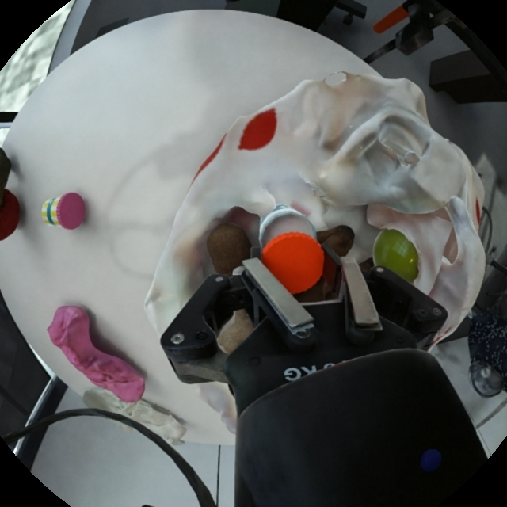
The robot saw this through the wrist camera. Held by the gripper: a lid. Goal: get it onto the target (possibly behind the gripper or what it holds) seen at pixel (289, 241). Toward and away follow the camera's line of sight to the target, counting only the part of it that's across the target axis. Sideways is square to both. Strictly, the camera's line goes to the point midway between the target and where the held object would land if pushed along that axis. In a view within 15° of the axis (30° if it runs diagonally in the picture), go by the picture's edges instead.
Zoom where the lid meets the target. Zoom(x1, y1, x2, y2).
zoom(200, 160, 360, 320)
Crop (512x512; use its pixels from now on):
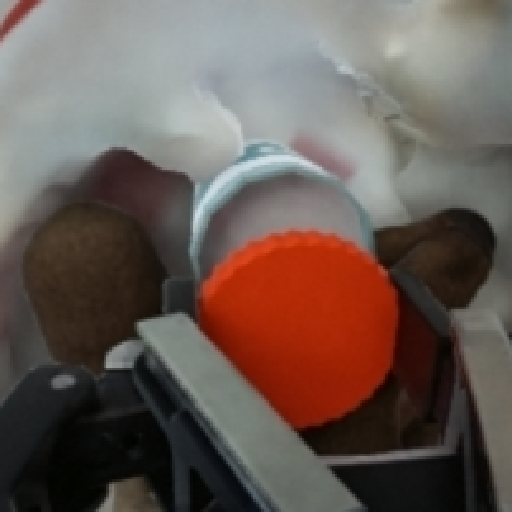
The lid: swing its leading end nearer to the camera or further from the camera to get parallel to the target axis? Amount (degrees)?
0°
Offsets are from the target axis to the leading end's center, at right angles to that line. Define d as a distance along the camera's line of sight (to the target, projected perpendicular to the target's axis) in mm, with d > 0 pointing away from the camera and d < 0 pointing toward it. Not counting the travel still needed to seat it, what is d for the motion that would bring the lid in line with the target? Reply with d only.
-15.7
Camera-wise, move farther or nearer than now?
Nearer
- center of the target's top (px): [286, 259]
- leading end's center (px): [294, 327]
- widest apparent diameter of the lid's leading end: 209 px
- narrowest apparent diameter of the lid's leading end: 182 px
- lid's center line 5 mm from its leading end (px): [298, 337]
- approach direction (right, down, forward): [-0.03, -0.42, 0.91]
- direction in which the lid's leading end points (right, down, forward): [-0.02, -0.43, 0.90]
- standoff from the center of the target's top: 4.2 mm
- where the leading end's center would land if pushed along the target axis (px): [291, 319]
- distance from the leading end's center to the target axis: 16.5 mm
